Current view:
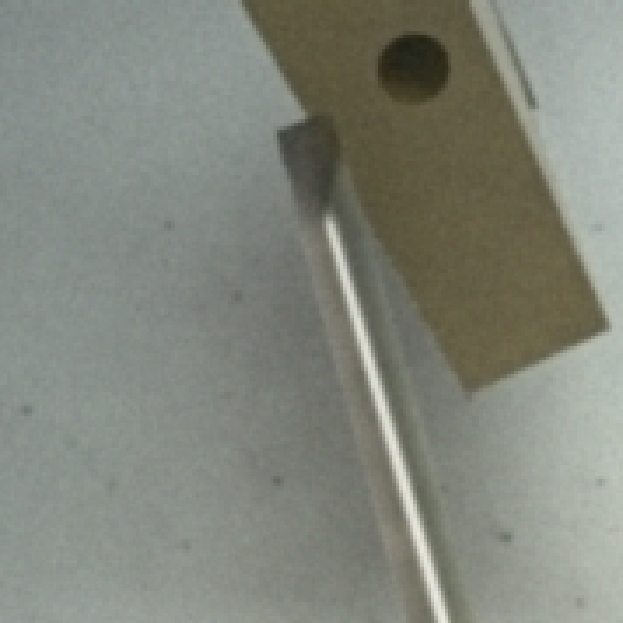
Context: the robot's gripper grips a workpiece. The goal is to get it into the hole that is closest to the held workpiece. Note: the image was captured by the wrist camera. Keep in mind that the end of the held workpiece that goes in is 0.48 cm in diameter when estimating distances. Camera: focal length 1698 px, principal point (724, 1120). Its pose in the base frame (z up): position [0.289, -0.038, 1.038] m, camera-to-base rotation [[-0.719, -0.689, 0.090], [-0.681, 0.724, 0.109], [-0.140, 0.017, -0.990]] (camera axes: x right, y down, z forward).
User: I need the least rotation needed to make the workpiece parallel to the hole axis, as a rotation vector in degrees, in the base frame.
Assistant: [8, 13, 4]
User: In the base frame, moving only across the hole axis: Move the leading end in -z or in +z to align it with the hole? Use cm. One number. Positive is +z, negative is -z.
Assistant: -0.4
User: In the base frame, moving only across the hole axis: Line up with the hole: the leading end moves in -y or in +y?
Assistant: -y
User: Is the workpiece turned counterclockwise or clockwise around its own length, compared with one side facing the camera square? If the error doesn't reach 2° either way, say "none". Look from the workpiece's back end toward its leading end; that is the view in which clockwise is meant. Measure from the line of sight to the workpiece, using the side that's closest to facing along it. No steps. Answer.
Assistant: Counterclockwise
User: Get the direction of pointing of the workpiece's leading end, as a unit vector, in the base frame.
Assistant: [0.86, -0.50, -0.06]
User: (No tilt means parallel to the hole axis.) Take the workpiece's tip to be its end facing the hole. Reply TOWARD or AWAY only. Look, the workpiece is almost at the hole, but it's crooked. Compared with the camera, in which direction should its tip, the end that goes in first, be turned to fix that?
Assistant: AWAY
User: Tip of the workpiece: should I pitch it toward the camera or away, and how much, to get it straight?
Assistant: Away, 15°
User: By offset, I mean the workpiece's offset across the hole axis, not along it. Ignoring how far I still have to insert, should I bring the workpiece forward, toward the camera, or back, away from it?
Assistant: I should bring it back.
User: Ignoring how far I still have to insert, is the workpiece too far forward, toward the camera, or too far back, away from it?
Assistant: It's too far forward.
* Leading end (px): (303, 122)
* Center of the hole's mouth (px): (413, 69)
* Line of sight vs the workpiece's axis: 53°
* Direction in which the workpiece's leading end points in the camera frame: [-0.27, -0.96, 0.08]
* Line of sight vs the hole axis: 37°
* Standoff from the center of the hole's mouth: 0.6 cm
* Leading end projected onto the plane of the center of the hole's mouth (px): (286, 65)
